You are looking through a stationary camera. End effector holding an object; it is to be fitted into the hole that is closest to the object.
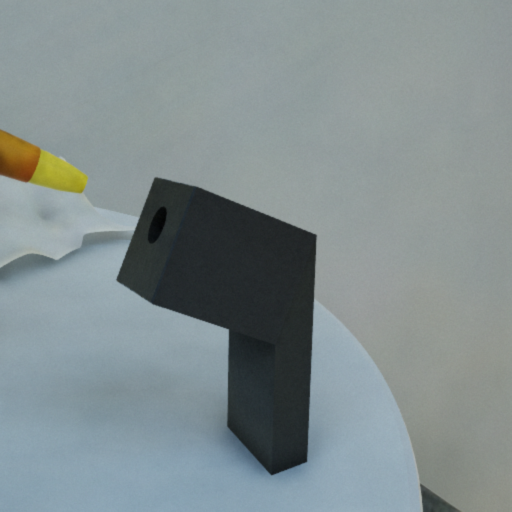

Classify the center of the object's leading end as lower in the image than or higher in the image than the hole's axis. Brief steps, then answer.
Leading end at [85, 185], hole at [157, 225]
Gap along the axis ≈ 23.1 mm
Pushed straight in, it lands at [161, 214]
Its miss has a component of 11.6 px up in the image
Scale that way ≈ 3.57 px/mm
Offset = 11.6 / 3.57 = 3.2 mm
Answer: Higher
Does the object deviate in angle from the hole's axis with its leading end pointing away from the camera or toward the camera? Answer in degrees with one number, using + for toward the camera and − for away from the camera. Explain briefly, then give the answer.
If it were straight, the object would be seen about 76° from end-on
It's seen about 76° from end-on
Its back end leans 76 - 76 = 0°
Answer: 0
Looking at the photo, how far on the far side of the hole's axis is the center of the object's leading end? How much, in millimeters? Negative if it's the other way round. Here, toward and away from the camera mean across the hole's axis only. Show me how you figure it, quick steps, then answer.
Leading end at [85, 185], hole at [157, 225]
Gap along the axis ≈ 23.1 mm
Pushed straight in, it lands at [161, 214]
Its miss has a component of 0.4 px toward the camera
Scale that way ≈ 1.19 px/mm
Offset = 0.4 / 1.19 = 0.3 mm
Answer: -0.3
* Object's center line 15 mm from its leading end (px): [32, 165]
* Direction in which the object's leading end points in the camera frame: [0.84, 0.32, 0.43]
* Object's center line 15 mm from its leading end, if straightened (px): [32, 165]
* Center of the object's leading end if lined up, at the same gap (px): [80, 196]
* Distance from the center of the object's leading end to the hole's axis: 3.3 mm
